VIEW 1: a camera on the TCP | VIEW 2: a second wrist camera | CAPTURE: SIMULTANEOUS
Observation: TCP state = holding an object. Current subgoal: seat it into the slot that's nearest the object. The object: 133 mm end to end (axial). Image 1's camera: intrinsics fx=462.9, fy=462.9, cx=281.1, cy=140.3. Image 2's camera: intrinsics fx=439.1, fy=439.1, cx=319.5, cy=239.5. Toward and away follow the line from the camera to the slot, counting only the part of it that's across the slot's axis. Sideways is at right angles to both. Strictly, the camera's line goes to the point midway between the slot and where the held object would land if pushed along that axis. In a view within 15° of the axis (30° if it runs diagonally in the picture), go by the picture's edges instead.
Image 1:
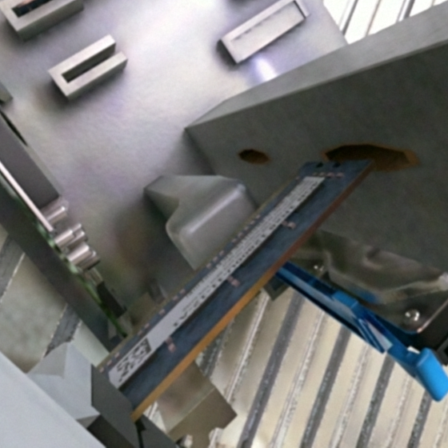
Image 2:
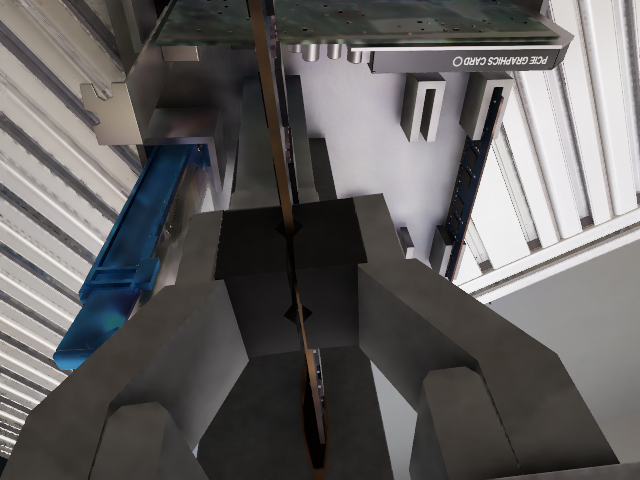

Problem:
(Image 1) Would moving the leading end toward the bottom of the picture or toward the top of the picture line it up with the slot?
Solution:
Down
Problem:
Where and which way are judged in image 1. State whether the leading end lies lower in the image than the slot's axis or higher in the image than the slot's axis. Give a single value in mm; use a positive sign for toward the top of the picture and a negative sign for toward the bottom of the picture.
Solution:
+2.3
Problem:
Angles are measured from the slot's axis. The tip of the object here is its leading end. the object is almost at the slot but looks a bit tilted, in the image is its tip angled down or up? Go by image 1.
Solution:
its tip is angled up.
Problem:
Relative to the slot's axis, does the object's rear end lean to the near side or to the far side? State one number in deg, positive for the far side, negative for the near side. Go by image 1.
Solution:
-1
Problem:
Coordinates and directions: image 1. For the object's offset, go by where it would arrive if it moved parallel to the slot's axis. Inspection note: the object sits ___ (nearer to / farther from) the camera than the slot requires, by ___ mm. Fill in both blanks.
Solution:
Farther from, 2.4 mm
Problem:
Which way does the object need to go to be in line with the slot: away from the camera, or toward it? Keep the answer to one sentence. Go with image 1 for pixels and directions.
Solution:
It needs to go toward the camera.
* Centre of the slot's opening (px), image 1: (360, 156)
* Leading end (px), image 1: (337, 163)
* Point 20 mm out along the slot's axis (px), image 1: (293, 212)
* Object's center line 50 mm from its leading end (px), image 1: (165, 335)
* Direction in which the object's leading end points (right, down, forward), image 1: [0.69, -0.64, 0.34]
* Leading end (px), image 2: (318, 391)
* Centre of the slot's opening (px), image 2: (314, 409)
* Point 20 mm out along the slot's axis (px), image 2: (314, 368)
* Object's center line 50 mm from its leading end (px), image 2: (301, 272)
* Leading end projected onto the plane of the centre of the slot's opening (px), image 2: (318, 399)
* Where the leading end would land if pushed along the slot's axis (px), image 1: (350, 152)
